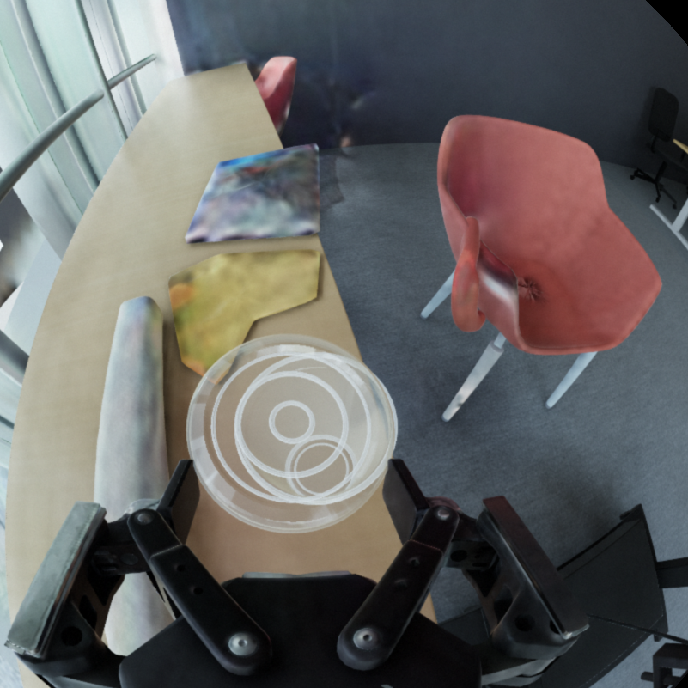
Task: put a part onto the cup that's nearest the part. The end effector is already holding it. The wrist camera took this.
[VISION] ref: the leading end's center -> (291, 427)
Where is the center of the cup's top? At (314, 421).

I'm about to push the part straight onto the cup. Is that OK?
Not yet. Tilt the part's top 9° to the left and 3° further from the camera, pivoting on its leading end. Shift the part 0.012 m to the right and 0.012 m further from the camera. Then slide it straight on.
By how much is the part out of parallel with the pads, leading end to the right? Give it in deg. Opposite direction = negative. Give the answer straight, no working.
-2
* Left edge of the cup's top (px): (234, 439)
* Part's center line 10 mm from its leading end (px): (292, 420)
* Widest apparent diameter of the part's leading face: 205 px
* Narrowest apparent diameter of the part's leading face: 192 px
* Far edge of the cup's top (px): (297, 353)
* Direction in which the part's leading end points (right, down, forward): [-0.09, 0.50, 0.86]
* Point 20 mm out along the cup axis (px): (312, 407)
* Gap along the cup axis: 0.031 m
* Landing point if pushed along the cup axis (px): (297, 446)
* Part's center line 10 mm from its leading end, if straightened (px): (288, 419)
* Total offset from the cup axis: 0.017 m
